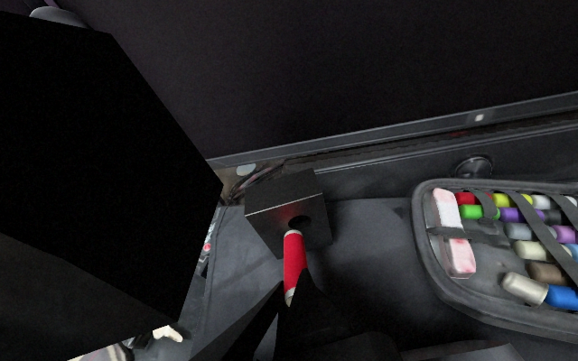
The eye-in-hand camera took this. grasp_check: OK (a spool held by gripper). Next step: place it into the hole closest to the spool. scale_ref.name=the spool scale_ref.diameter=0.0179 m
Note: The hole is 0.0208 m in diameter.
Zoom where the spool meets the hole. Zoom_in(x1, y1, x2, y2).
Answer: zoom_in(230, 190, 340, 300)
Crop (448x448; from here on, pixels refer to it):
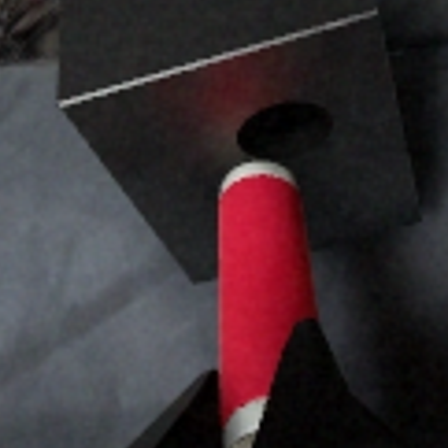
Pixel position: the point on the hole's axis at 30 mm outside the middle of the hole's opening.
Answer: (315,266)
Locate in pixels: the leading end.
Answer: (259,189)
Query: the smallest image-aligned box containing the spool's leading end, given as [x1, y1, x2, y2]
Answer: [220, 160, 297, 218]
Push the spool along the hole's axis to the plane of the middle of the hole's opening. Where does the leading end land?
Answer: (255,169)
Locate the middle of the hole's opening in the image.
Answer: (285,132)
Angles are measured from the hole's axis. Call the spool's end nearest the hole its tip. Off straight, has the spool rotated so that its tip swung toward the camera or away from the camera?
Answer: Away from the camera
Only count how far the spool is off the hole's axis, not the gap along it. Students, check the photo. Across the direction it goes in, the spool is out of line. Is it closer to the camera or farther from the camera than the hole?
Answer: Farther
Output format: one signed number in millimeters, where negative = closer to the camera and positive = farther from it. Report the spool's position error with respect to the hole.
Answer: 12
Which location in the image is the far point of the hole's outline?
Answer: (289,158)
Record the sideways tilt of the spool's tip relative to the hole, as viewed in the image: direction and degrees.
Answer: Right, 4°
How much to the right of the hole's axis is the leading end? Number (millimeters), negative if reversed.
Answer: -8
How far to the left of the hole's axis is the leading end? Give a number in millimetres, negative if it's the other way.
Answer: 8
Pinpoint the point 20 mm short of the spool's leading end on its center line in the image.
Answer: (264,262)
